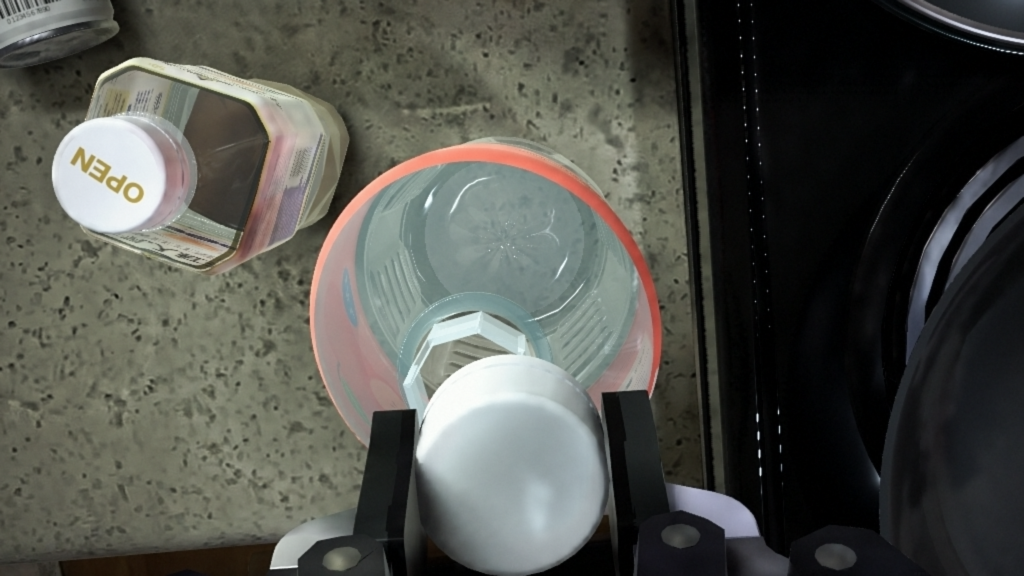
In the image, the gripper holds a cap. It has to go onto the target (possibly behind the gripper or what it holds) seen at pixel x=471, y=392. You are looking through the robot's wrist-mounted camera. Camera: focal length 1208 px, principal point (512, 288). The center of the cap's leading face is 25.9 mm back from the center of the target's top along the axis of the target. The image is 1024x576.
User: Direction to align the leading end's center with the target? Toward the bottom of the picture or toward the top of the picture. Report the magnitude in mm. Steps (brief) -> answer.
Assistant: Leading end at (511, 442), target at (471, 392)
Gap along the axis ≈ 25.9 mm
Pushed straight on, it lands at (512, 406)
Its miss has a component of 14.0 px toward the bottom of the picture
Scale that way ≈ 5.15 px/mm
Offset = 14.0 / 5.15 = 2.7 mm
Final answer: 2.7 mm up

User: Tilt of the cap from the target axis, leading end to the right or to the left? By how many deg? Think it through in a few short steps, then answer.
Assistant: Leading end at (511, 442)
20 mm back along its center line: (508, 487)
If it were straight, that would be at (510, 477)
The difference has a component of 2.3 px to the left
At about 6.56 px/mm, that's 2.3 / 6.56 = 0.4 mm
Its rear end leans asin(0.4 / 20) = 1° that way, so its leading end points to the right
Final answer: 1° right

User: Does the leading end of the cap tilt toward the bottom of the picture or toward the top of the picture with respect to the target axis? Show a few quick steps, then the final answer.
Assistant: Leading end at (511, 442)
20 mm back along its center line: (508, 487)
If it were straight, that would be at (510, 477)
The difference has a component of 9.7 px toward the bottom of the picture
At about 6.35 px/mm, that's 9.7 / 6.35 = 1.5 mm
Its rear end leans asin(1.5 / 20) = 4° that way, so its leading end points toward the top of the picture
Final answer: Up
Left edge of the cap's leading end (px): (419, 441)
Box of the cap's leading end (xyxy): [420, 354, 603, 527]
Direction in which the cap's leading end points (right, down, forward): [0.03, -0.21, 0.98]
